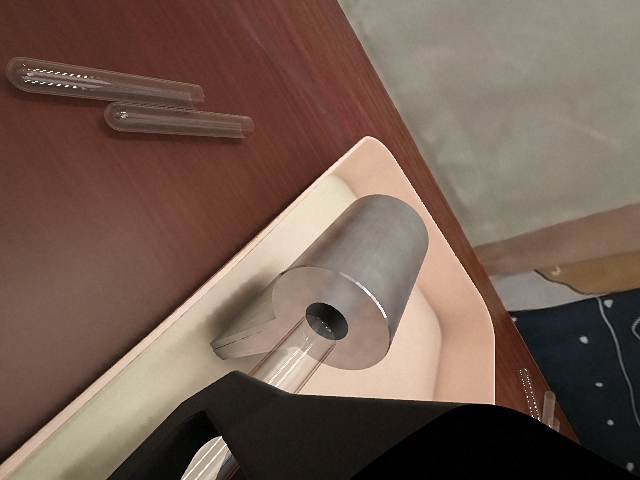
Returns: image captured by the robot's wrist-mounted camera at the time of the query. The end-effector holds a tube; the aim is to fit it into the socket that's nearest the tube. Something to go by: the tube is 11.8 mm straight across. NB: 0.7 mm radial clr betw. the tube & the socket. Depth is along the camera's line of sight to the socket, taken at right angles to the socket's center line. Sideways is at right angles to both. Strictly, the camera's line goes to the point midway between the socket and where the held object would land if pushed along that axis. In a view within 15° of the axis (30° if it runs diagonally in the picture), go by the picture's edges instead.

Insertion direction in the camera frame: [0.44, -0.46, 0.77]
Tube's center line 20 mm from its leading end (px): (270, 387)
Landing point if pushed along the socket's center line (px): (322, 325)
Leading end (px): (318, 332)
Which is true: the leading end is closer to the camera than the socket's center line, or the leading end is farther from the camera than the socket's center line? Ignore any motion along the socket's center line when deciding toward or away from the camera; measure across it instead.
Farther
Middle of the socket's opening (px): (326, 321)
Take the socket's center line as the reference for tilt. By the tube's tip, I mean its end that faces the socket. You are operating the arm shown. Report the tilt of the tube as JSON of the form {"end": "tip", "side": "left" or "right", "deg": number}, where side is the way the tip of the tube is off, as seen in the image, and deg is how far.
{"end": "tip", "side": "right", "deg": 7}
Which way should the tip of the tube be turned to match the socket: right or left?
Left
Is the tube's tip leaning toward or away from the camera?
It's leaning toward the camera.
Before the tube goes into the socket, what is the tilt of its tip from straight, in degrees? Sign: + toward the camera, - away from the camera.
+5°
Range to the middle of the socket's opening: 9.4 cm
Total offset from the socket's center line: 2 mm
